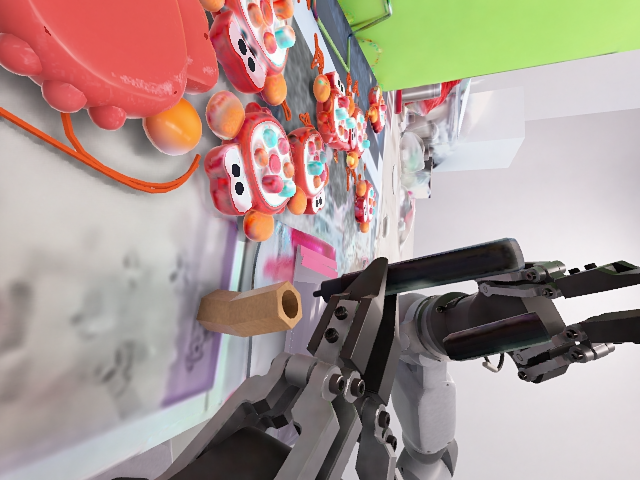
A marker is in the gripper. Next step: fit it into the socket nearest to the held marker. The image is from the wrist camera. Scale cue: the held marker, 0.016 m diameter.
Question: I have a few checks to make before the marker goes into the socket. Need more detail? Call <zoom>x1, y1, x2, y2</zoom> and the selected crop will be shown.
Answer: <zoom>230, 160, 470, 400</zoom>
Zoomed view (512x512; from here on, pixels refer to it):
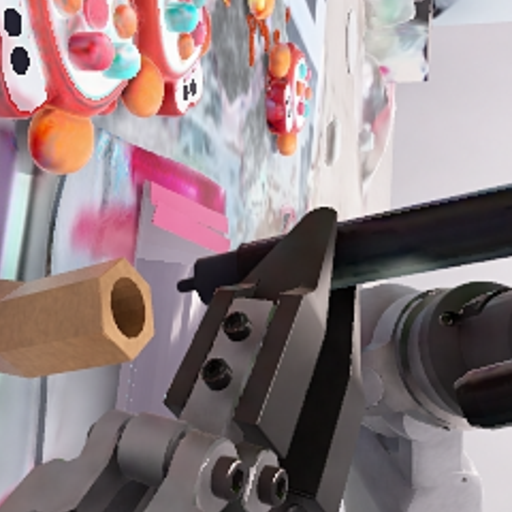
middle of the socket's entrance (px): (128, 307)
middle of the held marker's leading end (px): (177, 287)
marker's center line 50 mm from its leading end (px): (360, 250)
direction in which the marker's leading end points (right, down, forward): [-0.87, 0.26, 0.41]
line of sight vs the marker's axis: 62 degrees
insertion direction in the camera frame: [-0.87, 0.27, 0.41]
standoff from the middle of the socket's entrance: 23.4 mm
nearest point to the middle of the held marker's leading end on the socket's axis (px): (196, 292)
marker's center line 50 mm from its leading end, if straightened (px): (359, 246)
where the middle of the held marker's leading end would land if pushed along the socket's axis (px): (107, 303)
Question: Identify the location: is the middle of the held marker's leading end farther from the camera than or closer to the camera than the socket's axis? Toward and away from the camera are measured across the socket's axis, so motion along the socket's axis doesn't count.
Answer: closer
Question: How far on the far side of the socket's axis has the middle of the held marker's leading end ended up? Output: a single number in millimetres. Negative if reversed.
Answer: -10.6
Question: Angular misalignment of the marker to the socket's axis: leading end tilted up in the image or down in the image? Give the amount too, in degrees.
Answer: up, 1 degree
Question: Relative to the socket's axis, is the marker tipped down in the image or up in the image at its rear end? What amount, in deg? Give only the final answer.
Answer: down, 1 degree
